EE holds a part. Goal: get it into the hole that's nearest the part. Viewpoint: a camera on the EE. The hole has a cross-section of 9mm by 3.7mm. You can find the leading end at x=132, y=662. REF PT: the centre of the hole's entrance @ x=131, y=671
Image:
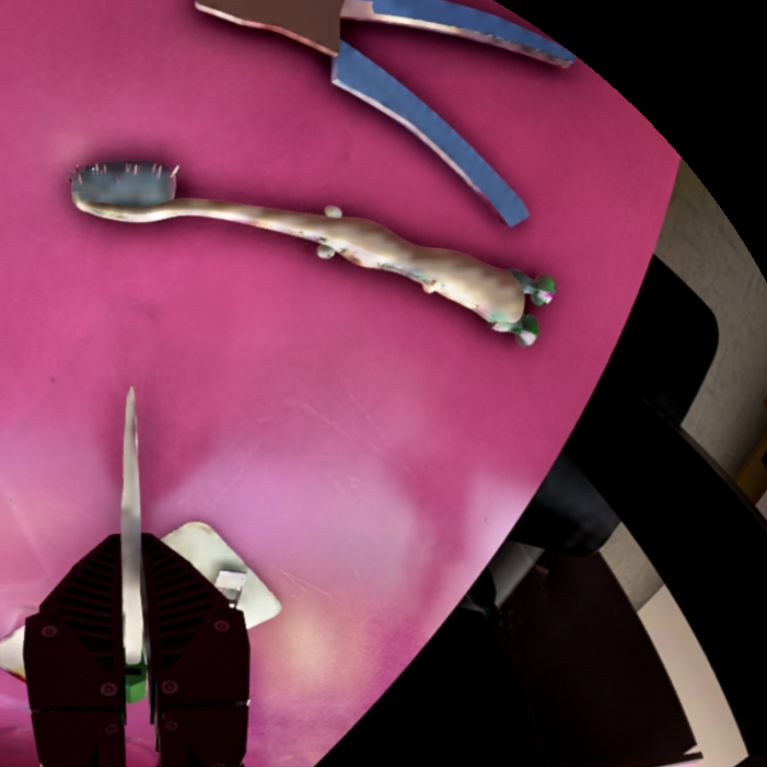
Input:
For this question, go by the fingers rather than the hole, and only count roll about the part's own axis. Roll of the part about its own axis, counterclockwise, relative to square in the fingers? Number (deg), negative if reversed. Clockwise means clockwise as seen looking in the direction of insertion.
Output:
2

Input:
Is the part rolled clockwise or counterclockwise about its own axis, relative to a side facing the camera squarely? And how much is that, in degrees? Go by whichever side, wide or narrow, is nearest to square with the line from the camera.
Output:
counterclockwise, 4 degrees

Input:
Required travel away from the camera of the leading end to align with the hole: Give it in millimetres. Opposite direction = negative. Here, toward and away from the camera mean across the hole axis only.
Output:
-4.1

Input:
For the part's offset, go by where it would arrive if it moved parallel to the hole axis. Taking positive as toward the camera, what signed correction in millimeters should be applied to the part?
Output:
+4.1 mm

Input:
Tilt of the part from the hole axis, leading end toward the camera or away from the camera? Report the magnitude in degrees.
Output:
0 degrees

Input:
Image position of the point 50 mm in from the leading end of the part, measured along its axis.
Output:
x=132, y=591

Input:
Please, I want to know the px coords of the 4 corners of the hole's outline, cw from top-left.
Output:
x=122, y=667, x=141, y=668, x=141, y=675, x=122, y=674

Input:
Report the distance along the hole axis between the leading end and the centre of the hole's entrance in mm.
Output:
1.5 mm

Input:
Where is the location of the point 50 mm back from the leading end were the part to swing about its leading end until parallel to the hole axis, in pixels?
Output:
x=132, y=592

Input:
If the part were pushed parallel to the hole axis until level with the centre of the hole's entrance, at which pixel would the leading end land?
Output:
x=132, y=664
